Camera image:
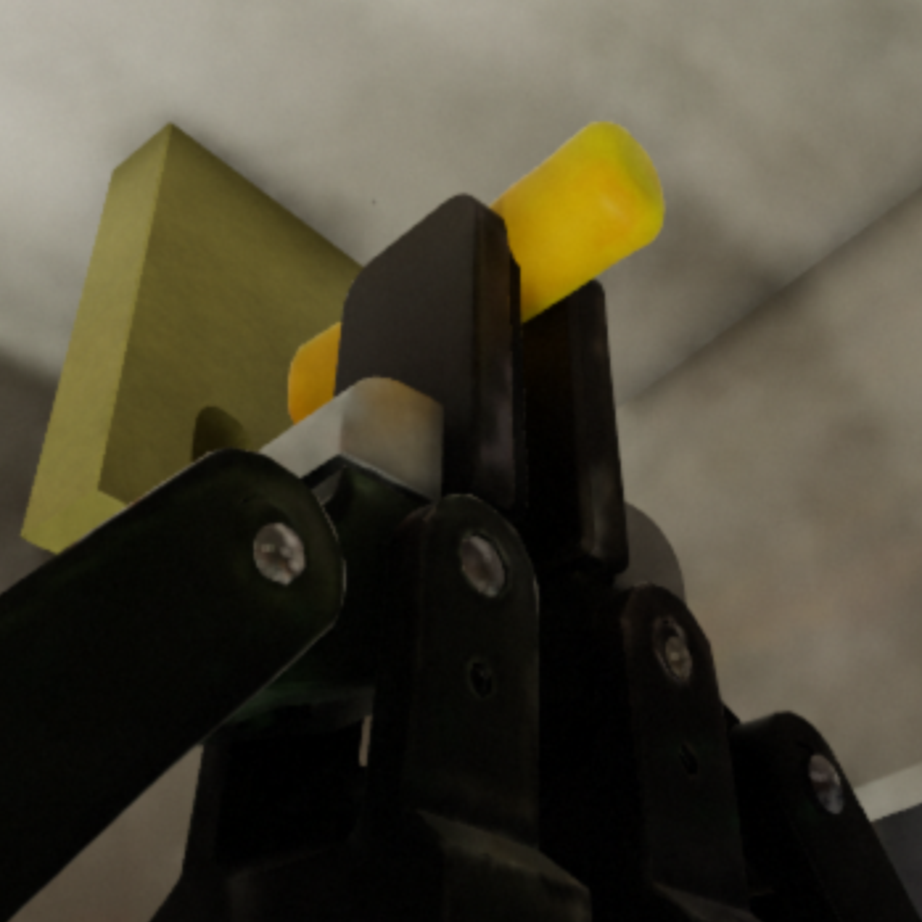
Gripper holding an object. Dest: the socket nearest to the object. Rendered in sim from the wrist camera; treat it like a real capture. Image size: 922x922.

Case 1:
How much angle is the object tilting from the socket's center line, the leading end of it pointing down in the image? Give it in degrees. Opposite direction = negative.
3

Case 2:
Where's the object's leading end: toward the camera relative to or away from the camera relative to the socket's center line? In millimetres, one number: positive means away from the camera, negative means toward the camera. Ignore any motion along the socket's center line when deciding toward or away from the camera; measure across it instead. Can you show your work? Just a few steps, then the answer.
Leading end at (307, 407), socket at (223, 460)
Gap along the axis ≈ 23.9 mm
Pushed straight in, it lands at (182, 482)
Its miss has a component of 46.6 px toward the camera
Scale that way ≈ 4.92 px/mm
Offset = 46.6 / 4.92 = 9.5 mm
Final answer: -9.5

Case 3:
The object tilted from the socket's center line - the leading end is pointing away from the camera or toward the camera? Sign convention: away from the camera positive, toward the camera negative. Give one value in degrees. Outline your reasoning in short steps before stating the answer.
If it were straight, the object would be seen about 54° from end-on
It's seen about 49° from end-on
Its tail end leans 54 - 49 = 5° toward the camera, so its leading end points away from the camera
Final answer: 5

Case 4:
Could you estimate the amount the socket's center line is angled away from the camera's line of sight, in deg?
49°

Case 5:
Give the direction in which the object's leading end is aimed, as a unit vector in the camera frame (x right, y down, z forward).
[-0.67, 0.50, 0.55]

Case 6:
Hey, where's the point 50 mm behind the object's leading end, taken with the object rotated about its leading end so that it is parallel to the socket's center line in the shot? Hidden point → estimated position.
(646, 201)
